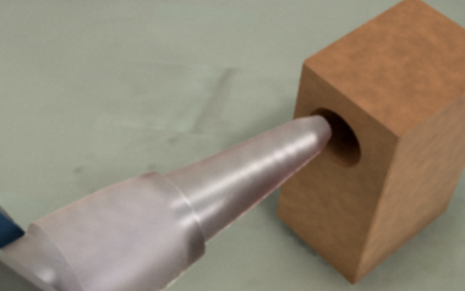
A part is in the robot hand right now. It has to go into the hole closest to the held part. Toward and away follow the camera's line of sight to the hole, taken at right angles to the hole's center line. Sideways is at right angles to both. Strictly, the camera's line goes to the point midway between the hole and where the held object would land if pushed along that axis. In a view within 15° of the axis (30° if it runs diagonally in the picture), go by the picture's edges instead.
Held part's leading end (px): (322, 126)
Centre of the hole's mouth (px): (334, 137)
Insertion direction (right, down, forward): [0.77, -0.46, 0.44]
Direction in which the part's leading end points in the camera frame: [0.80, -0.42, 0.42]
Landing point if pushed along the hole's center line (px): (327, 123)

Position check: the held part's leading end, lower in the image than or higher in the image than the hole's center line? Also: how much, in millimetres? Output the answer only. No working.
Higher, 3.0 mm

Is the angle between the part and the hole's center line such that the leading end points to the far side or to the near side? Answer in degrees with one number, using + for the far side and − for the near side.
-0.7

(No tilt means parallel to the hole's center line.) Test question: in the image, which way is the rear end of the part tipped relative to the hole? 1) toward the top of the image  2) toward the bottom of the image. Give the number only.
1
